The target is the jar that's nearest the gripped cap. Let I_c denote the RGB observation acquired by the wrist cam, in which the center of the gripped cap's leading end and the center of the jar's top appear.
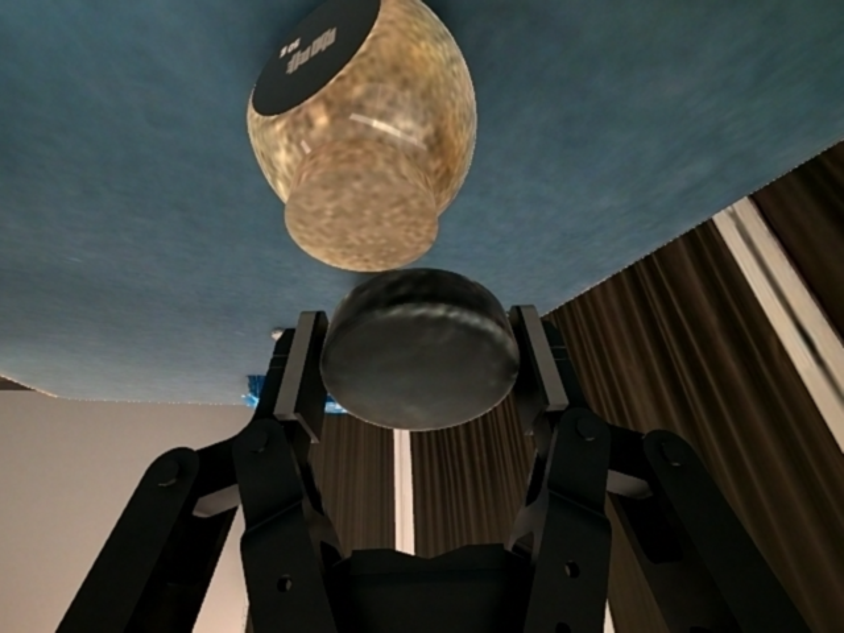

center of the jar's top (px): [364, 230]
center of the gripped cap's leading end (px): [419, 343]
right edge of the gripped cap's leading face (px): [507, 344]
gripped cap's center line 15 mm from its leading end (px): [420, 376]
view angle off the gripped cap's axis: 45 degrees
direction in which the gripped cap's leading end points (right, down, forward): [-0.04, -0.65, 0.76]
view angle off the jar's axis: 50 degrees
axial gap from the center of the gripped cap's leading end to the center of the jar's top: 38.4 mm
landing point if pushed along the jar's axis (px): [414, 256]
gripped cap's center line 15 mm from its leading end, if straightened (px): [421, 384]

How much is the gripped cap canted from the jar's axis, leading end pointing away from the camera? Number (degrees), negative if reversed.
+24

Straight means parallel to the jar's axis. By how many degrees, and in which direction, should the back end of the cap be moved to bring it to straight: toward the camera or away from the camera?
24°, away from the camera

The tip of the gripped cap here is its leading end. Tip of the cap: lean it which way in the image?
Left

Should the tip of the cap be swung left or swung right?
It should be swung left.

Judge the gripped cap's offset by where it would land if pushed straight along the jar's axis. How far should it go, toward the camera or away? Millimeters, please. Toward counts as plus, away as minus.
+15.7 mm

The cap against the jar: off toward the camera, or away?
away

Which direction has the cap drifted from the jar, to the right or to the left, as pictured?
It has drifted to the right.
